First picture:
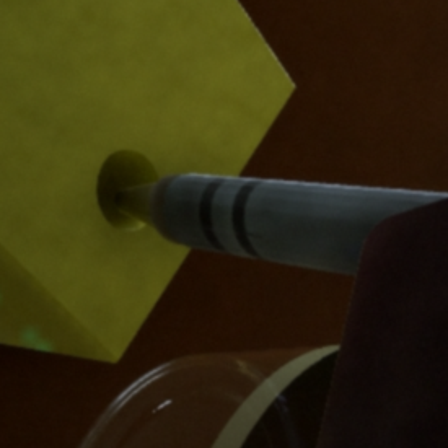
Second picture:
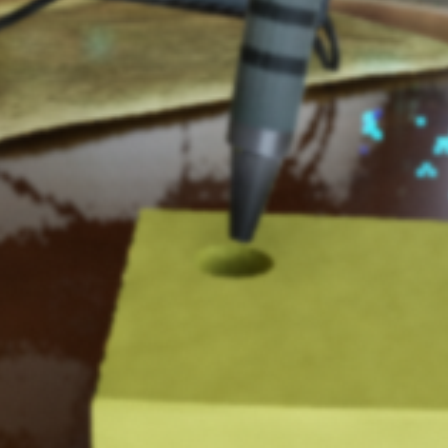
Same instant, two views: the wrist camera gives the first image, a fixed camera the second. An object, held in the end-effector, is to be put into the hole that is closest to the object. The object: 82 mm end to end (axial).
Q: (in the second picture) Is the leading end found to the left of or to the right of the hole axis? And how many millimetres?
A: right, 1 mm
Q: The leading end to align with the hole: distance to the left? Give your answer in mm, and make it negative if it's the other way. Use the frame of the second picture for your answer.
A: 1
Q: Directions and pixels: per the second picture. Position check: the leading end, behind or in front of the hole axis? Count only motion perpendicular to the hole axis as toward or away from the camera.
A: behind
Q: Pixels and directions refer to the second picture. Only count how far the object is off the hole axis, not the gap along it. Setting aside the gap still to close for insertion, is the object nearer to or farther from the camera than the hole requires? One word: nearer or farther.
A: farther
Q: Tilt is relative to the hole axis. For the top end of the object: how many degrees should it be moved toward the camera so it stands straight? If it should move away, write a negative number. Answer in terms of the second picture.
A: +9°
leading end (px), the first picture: (123, 200)
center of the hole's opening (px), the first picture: (129, 189)
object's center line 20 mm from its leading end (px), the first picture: (223, 211)
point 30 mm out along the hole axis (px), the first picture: (330, 199)
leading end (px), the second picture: (239, 242)
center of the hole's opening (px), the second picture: (232, 261)
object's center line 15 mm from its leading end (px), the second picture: (263, 121)
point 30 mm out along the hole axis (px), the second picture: (243, 10)
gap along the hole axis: 1 mm
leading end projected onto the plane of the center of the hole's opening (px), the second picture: (239, 253)
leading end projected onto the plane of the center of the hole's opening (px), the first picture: (114, 200)
